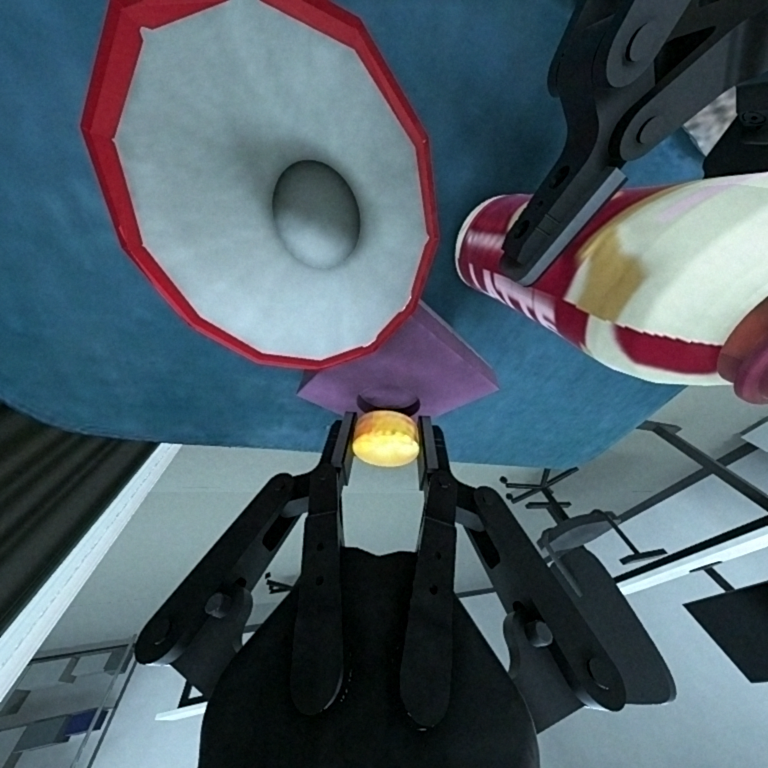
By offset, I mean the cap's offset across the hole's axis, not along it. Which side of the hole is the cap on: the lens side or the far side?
the lens side

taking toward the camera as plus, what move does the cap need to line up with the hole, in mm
-3 mm

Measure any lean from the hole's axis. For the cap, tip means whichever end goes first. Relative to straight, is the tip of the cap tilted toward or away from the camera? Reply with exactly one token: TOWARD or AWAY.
AWAY

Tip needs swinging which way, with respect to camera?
Toward the camera.
